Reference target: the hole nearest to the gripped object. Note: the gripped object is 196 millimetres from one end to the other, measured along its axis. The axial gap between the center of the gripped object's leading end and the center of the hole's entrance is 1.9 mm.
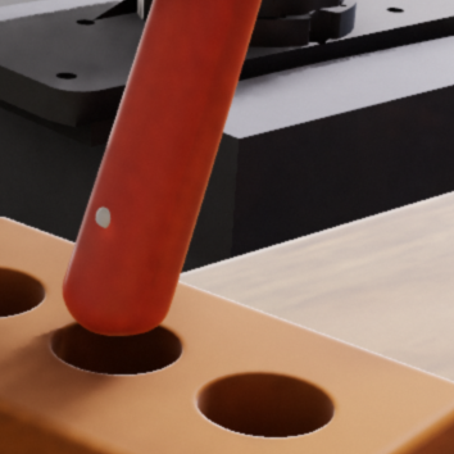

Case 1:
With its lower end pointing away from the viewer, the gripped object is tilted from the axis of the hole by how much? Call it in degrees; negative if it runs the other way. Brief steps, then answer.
If it were straight, the gripped object would be seen about 65° from end-on
It's seen about 69° from end-on
Its top leans 69 - 65 = 4° away from the viewer, so its lower end points toward the viewer
So: -4

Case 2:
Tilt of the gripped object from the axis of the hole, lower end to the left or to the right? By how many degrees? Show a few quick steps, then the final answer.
Lower end at (106, 328)
30 mm back along its center line: (150, 144)
If it were straight, that would be at (113, 143)
The difference has a component of 37.3 px to the right
At about 6.8 px/mm, that's 37.3 / 6.8 = 5.5 mm
Its top leans asin(5.5 / 30) = 11° that way, so its lower end points to the left
So: 11° left

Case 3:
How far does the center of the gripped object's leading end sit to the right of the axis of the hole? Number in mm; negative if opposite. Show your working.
Lower end at (106, 328), hole at (116, 345)
Gap along the axis ≈ 1.9 mm
Pushed straight in, it lands at (105, 339)
Its miss has a component of 11.5 px to the left
Scale that way ≈ 6.56 px/mm
Offset = 11.5 / 6.56 = 1.8 mm
So: -1.8

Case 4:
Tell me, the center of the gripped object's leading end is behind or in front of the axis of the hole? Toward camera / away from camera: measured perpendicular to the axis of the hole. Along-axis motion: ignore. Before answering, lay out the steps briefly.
Lower end at (106, 328), hole at (116, 345)
Gap along the axis ≈ 1.9 mm
Pushed straight in, it lands at (105, 339)
Its miss has a component of 4.7 px away from the viewer
Scale that way ≈ 2.82 px/mm
Offset = 4.7 / 2.82 = 1.7 mm
So: behind
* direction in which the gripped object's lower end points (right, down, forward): [-0.25, 0.92, 0.29]
